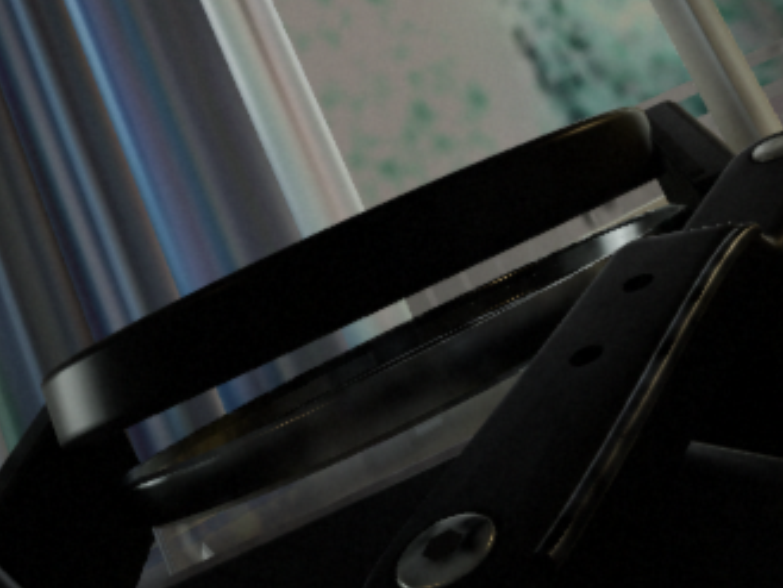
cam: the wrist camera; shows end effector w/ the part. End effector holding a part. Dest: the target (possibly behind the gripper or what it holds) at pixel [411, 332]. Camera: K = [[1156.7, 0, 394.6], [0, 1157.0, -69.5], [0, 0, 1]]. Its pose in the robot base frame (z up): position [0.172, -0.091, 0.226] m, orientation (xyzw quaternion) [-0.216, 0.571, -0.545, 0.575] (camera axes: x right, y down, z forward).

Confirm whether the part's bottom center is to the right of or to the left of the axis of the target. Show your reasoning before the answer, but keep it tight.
Bottom at (380, 307), target at (411, 332)
Gap along the axis ≈ 4.2 mm
Pushed straight on, it lands at (394, 338)
Its miss has a component of 18.3 px left
Scale that way ≈ 8.14 px/mm
Offset = 18.3 / 8.14 = 2.2 mm
Final answer: Left
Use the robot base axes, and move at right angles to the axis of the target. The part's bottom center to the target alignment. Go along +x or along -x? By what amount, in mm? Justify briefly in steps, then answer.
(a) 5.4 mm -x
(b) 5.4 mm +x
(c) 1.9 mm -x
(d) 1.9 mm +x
Move right ≈ 2.2 mm, along [-0.26, -0.97, 0.00]
Move to the far side ≈ -5.0 mm, along [0.97, -0.26, 0.00]
x: 2.2 × -0.26 + -5.0 × 0.97 = -5.4 mm
Final answer: a
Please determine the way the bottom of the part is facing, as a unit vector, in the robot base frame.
[-0.01, 0.02, -1.00]
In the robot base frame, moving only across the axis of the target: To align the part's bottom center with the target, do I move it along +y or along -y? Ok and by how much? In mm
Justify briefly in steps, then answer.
Move right ≈ 2.2 mm, along [-0.26, -0.97, 0.00]
Move to the far side ≈ -5.0 mm, along [0.97, -0.26, 0.00]
y: 2.2 × -0.97 + -5.0 × -0.26 = -0.8 mm
Final answer: -y, 0.8 mm
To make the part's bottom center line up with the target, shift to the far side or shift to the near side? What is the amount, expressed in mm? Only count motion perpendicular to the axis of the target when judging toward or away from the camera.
Hard to tell from this view: probably between 10.0 mm to the near side and 13.0 mm to the far side. I'd look again from closer, or from another side.
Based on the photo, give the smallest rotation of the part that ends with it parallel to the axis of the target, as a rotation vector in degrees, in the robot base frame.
[-1, -1, 0]
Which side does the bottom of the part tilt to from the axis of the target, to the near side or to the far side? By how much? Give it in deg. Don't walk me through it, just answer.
Near side, 1 degree
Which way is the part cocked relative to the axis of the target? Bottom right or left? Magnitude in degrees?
Left, 1 degree
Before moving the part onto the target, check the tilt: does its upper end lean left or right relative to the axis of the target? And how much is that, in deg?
Right, 1 degree
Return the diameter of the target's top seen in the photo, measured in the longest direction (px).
641 px
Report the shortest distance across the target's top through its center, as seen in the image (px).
37 px
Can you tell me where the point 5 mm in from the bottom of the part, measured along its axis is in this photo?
(364, 269)
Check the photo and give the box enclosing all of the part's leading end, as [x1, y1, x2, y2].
[63, 170, 673, 456]
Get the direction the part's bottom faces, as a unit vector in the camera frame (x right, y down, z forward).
[0.41, 0.87, -0.27]
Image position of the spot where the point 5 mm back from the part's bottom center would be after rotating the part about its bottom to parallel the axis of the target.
(364, 269)
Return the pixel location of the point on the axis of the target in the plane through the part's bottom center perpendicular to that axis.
(397, 300)
